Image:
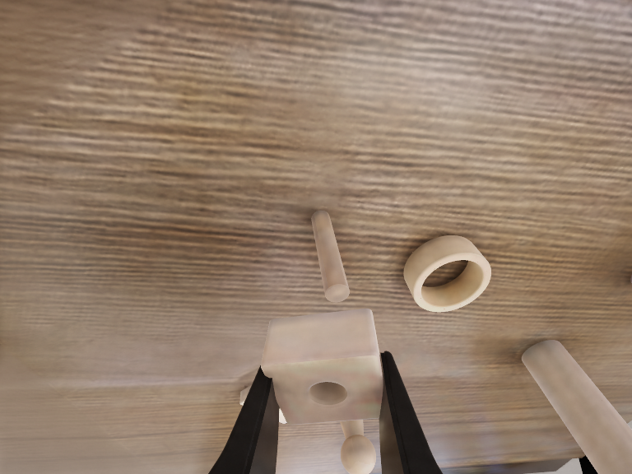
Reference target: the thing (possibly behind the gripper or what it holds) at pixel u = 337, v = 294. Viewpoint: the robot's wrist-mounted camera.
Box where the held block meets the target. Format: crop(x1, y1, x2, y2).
crop(250, 260, 410, 420)
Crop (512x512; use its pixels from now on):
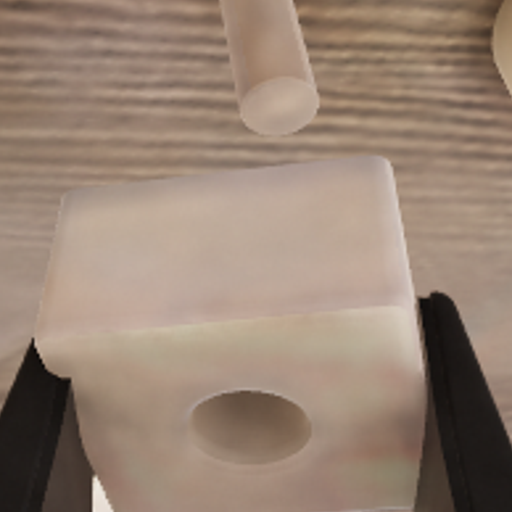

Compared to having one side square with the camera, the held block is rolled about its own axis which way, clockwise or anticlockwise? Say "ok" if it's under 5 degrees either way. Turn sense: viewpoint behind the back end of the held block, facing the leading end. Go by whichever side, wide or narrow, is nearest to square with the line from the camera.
anticlockwise

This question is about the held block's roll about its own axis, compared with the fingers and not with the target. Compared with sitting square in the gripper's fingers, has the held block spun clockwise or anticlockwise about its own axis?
anticlockwise

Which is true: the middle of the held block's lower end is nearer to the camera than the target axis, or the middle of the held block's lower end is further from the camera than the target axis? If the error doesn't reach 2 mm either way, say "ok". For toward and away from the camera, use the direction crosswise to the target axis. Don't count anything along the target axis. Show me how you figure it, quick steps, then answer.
Leading end at (250, 275), target at (280, 109)
Gap along the axis ≈ 17.9 mm
Pushed straight on, it lands at (227, 137)
Its miss has a component of 17.3 px further from the camera
Scale that way ≈ 6.46 px/mm
Offset = 17.3 / 6.46 = 2.7 mm
So: further

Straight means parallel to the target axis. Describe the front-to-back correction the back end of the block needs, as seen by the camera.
Leaning away from the camera

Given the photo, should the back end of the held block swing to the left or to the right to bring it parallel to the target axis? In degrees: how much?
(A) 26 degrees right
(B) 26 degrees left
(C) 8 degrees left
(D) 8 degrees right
D

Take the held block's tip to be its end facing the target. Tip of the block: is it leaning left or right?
Right.

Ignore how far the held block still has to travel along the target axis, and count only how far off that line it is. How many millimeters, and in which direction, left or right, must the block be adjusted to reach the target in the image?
6.2 mm, right

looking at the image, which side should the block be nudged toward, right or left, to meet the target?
right

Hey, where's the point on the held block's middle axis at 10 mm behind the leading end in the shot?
(249, 368)

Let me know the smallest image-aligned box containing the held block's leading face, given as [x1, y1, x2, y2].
[57, 148, 423, 381]

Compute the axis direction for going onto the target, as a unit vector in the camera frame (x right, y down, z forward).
[-0.11, -0.57, 0.81]

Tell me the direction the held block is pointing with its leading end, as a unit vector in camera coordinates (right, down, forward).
[0.04, -0.54, 0.84]

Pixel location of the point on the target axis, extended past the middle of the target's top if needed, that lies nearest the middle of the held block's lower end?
(311, 245)

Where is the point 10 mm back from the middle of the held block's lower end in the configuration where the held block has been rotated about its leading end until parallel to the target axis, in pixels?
(266, 371)
